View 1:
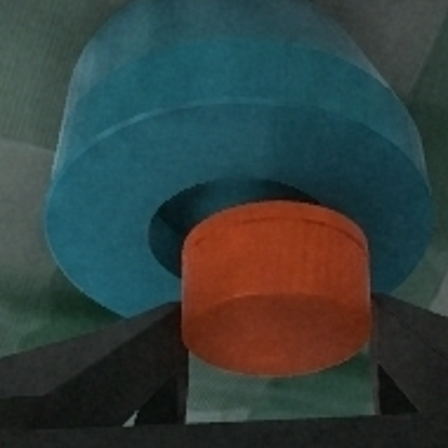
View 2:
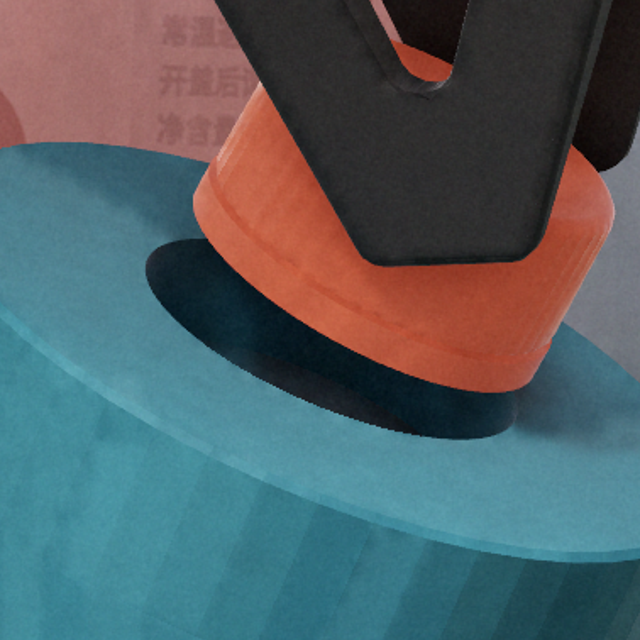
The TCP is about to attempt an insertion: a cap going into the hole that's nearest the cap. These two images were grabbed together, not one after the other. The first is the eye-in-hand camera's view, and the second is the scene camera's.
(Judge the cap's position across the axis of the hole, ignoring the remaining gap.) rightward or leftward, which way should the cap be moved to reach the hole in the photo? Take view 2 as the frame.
leftward
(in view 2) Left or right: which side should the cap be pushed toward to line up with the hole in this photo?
left
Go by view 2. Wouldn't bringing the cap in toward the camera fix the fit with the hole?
Yes
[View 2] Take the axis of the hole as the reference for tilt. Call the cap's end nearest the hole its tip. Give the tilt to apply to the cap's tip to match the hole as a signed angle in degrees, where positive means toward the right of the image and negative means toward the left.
+5°
